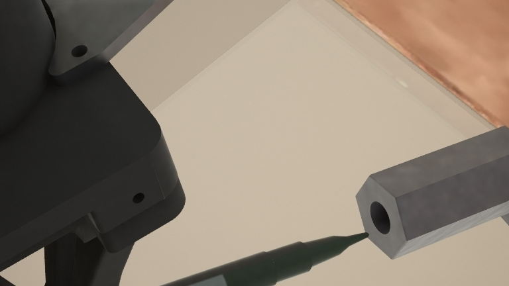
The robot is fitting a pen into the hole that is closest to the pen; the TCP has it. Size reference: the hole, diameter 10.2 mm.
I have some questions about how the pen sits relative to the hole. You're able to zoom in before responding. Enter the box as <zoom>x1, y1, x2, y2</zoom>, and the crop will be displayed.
<zoom>280, 106, 460, 286</zoom>
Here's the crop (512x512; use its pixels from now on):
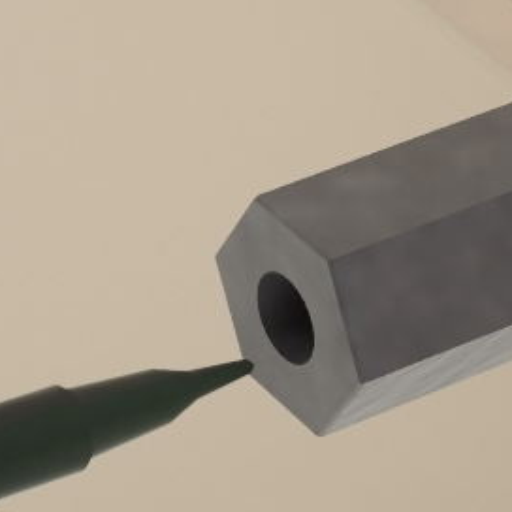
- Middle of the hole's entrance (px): (285, 318)
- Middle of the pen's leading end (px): (255, 363)
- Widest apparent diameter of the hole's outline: 99 px
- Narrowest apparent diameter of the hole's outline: 48 px
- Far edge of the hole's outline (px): (263, 327)
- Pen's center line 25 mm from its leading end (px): (48, 434)
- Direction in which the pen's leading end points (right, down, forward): [0.86, -0.25, 0.44]
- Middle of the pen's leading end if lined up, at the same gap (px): (233, 338)
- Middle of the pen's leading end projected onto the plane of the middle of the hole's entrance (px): (308, 343)

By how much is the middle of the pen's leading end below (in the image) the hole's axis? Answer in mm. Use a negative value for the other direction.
3

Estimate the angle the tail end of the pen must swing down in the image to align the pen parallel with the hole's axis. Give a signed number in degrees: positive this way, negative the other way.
2

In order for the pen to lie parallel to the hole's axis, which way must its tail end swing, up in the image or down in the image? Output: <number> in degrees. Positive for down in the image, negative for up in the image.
2

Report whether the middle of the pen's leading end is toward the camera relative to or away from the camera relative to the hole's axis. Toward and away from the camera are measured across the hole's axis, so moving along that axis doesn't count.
Toward
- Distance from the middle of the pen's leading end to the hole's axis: 4 mm
